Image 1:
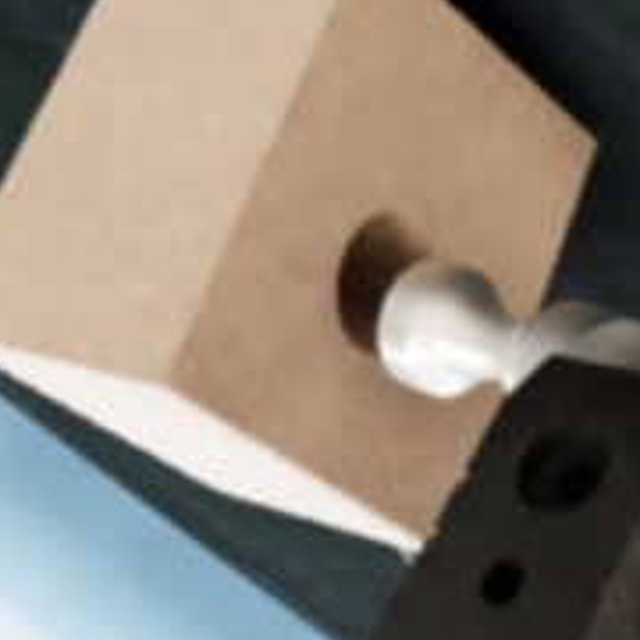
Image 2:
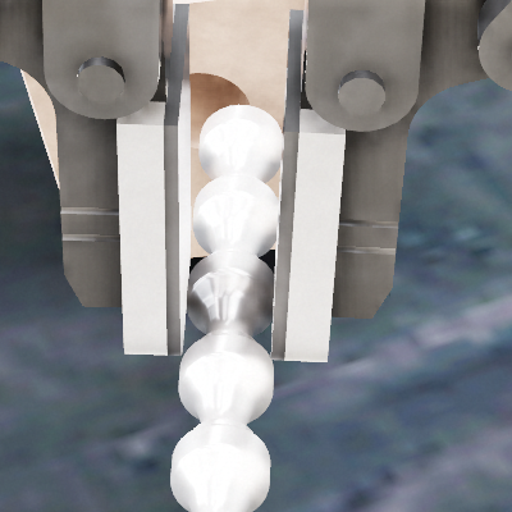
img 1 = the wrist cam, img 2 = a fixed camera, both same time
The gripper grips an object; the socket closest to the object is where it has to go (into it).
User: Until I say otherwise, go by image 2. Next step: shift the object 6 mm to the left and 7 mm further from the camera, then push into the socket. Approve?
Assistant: No. Tilt the object's back end 7.1° further from the camera, pivoting on its leading end. Then make that move, and guide it straight in.
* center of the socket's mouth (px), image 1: (386,282)
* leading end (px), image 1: (423,320)
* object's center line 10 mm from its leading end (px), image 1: (504,348)
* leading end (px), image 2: (241,138)
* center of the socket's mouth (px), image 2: (201,111)
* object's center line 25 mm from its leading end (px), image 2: (234,249)
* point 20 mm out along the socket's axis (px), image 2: (191,208)
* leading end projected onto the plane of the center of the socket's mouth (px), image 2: (246,76)
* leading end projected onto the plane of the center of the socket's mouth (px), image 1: (319,301)
